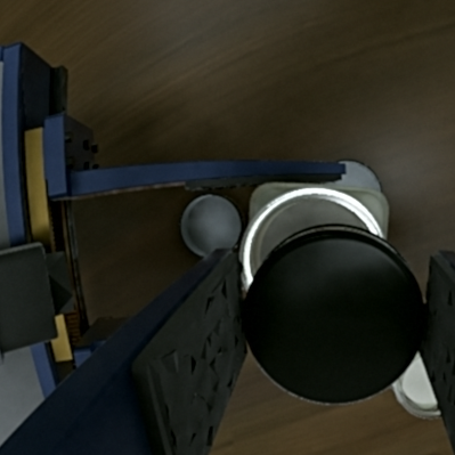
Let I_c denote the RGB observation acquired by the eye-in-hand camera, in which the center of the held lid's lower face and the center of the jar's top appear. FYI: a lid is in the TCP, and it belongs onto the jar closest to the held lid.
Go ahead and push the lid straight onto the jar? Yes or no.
No. Move the lid 5.5 mm to the left and 10.4 mm toward the top of the picture. Then guide it straight on.

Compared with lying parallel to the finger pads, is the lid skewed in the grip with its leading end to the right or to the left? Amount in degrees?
1° right
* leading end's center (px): (334, 308)
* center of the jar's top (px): (312, 264)
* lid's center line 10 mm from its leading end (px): (334, 320)
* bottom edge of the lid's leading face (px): (333, 386)
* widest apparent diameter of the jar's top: 146 px
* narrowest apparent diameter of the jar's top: 141 px

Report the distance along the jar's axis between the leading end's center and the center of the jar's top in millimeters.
Unclear from nearly end-on: probably 0 to 8 mm. A look from the side would settle it.
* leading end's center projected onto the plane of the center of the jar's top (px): (334, 305)
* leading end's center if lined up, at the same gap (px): (311, 266)
